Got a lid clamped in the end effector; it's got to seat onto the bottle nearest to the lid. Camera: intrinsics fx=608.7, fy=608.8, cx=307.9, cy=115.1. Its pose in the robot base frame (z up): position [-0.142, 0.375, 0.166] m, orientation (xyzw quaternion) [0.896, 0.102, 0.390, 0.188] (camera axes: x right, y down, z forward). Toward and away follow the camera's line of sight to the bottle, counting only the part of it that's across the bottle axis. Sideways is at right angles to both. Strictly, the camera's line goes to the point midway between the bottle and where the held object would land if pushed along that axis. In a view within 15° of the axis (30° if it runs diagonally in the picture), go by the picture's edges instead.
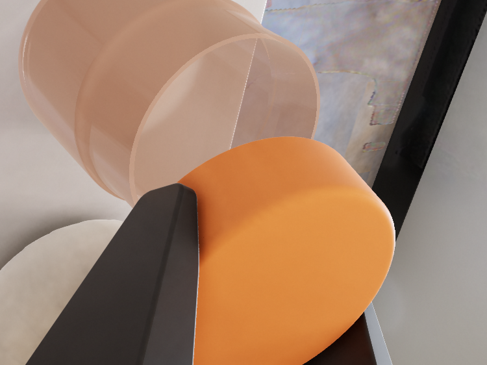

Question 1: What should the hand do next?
Swing the lid's rear end 11° up in the image and 4° away from the camera, pivoting on its leading end. Shift the lid 14 mm up in the image and 17 mm towards the camera. Then slide it straight on.
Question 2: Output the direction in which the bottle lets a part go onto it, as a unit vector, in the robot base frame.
[0.00, 0.00, -1.00]
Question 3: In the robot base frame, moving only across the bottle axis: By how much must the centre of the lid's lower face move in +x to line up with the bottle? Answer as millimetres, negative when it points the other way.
-7
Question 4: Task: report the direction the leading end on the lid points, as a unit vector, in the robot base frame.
[0.16, 0.13, -0.98]
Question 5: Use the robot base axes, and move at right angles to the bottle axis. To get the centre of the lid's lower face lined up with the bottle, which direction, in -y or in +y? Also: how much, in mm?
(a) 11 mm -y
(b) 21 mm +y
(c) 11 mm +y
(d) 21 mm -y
b
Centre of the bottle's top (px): (235, 142)
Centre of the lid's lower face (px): (249, 241)
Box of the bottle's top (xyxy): [129, 32, 320, 240]
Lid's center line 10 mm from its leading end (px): (269, 272)
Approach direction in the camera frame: [-0.66, -0.42, 0.63]
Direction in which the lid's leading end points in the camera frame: [-0.49, -0.52, 0.70]
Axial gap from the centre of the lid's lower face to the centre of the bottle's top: 7 mm
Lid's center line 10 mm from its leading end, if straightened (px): (277, 267)
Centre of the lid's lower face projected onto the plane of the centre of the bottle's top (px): (231, 225)
